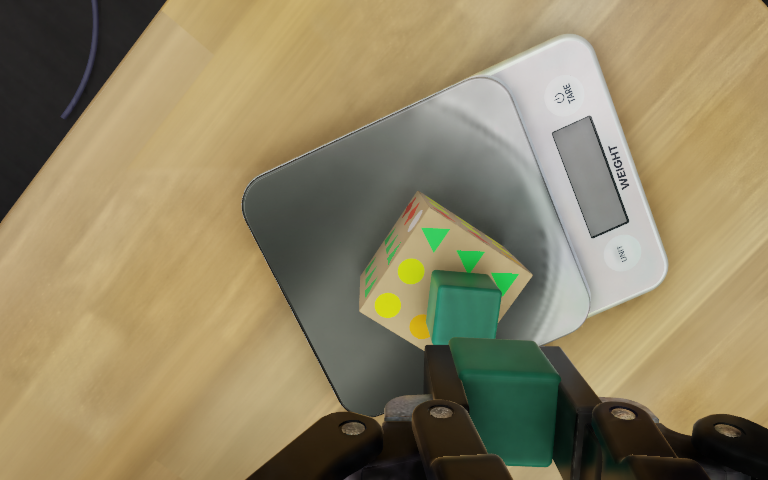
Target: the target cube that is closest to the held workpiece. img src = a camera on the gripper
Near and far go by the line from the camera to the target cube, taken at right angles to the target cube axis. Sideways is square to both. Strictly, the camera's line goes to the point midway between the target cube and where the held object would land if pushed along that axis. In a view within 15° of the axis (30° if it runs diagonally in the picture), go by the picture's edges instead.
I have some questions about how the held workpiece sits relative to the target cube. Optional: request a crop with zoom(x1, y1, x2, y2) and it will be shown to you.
zoom(310, 210, 550, 450)
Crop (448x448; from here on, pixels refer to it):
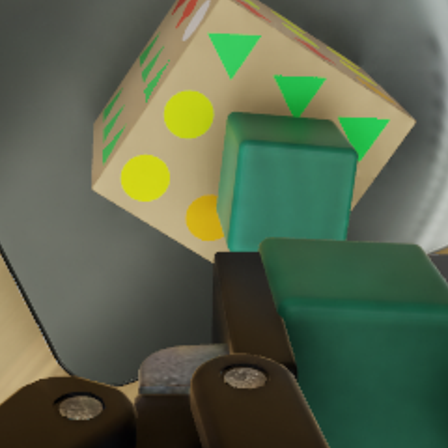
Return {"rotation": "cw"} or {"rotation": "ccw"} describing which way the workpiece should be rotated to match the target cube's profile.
{"rotation": "cw"}
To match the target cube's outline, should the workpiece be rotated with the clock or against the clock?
with
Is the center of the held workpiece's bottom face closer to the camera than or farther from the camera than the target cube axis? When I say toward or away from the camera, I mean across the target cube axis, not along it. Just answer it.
Closer
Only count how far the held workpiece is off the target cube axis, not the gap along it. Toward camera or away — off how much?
5 mm toward the camera.
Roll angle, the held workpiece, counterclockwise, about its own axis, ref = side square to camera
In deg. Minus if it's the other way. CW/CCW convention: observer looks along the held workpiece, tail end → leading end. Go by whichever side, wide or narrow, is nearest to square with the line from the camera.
-26.2
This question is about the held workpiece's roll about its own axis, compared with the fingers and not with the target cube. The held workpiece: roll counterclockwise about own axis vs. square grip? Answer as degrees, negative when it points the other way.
-2.1
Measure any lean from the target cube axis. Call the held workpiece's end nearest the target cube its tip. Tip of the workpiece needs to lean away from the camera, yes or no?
No
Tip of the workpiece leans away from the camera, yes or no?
Yes
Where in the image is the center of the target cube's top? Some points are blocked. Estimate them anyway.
(293, 204)
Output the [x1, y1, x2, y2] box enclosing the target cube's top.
[227, 142, 360, 264]
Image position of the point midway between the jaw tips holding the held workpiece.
(338, 311)
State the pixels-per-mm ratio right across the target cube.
4.7
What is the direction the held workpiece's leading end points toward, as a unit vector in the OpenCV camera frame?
[0.00, -0.19, 0.98]
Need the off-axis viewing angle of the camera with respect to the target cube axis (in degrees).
22.6°
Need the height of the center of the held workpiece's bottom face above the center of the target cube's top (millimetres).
60 mm
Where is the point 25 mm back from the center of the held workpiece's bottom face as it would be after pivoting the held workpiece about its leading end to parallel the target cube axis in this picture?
(372, 397)
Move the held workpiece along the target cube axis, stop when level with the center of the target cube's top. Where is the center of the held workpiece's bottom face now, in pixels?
(274, 187)
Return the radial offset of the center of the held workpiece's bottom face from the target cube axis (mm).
6 mm
